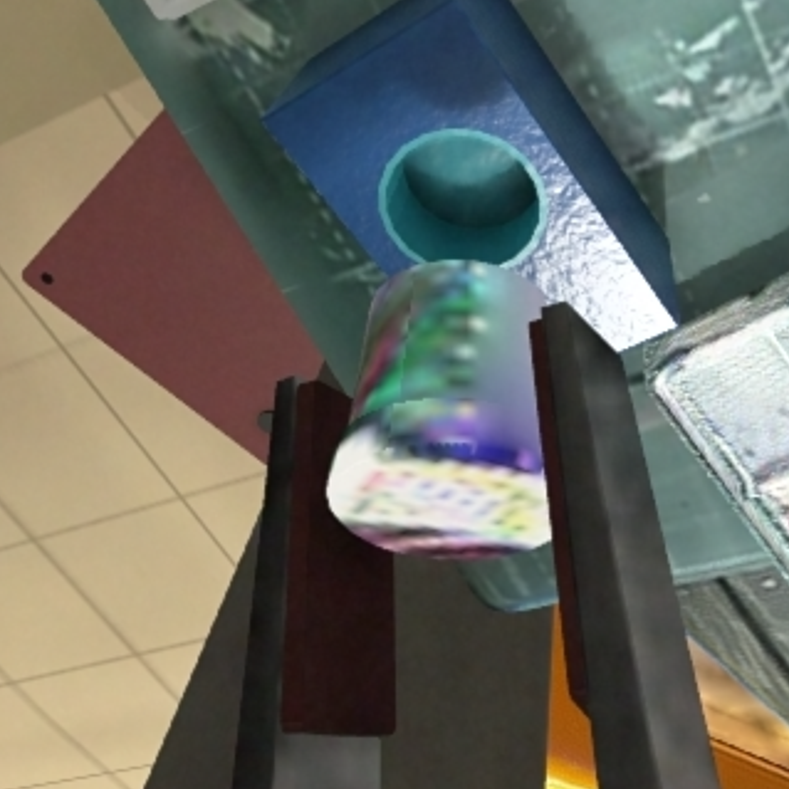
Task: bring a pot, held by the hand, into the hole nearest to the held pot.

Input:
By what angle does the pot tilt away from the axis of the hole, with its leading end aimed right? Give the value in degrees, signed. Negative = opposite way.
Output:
-9
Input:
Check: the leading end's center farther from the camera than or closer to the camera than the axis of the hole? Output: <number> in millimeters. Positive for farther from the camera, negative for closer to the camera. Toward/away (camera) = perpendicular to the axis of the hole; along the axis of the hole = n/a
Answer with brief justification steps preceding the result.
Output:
Leading end at (460, 317), hole at (462, 206)
Gap along the axis ≈ 44.4 mm
Pushed straight in, it lands at (490, 182)
Its miss has a component of 29.9 px closer to the camera
Scale that way ≈ 4.32 px/mm
Offset = 29.9 / 4.32 = 6.9 mm
Final answer: -6.9
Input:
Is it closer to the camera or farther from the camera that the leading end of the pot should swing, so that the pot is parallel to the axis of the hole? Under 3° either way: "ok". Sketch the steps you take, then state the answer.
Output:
If it were straight, the pot would be seen about 38° from end-on
It's seen about 54° from end-on
Its rear end leans 54 - 38 = 16° farther from the camera, so its leading end points closer to the camera
Final answer: farther
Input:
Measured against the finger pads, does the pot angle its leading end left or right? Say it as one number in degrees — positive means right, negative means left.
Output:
0
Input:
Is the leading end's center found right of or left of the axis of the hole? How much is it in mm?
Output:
right, 4.5 mm
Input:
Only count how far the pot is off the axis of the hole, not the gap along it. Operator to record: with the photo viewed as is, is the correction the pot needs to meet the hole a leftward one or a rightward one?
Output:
Leftward
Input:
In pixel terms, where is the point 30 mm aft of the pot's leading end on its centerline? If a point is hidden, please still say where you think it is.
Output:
(452, 504)
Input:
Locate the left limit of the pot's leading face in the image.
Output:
(370, 306)
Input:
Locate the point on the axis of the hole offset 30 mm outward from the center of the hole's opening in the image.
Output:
(438, 291)
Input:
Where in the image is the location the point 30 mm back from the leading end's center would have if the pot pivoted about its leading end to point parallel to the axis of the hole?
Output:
(427, 460)
